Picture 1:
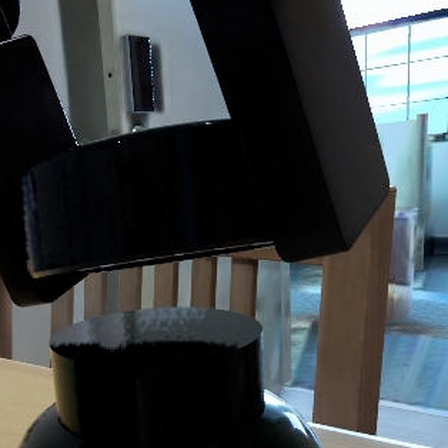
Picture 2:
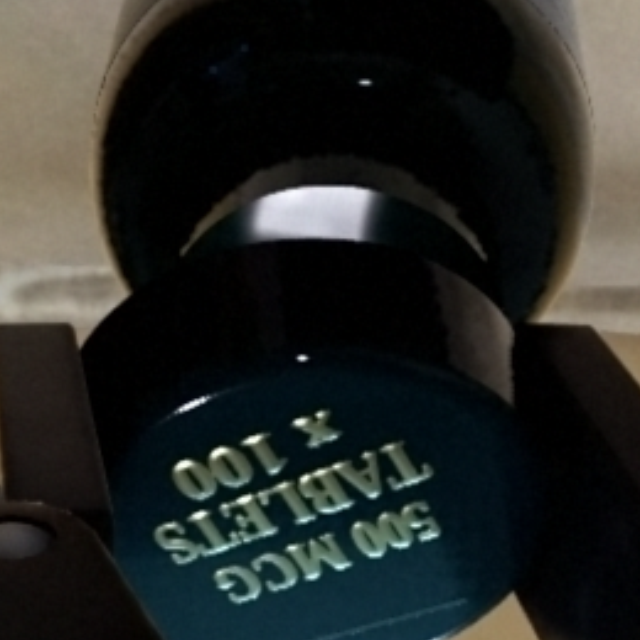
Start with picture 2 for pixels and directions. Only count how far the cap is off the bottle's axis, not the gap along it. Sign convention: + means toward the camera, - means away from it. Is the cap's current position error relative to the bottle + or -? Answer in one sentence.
The error is -.
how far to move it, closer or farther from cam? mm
closer, 1 mm
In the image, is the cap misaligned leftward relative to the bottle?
Yes
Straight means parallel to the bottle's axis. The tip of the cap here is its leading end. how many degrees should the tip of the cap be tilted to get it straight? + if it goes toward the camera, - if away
-7°
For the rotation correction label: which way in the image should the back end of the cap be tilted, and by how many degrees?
Left, 8°
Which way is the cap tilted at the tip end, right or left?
Left
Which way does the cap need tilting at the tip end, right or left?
Right
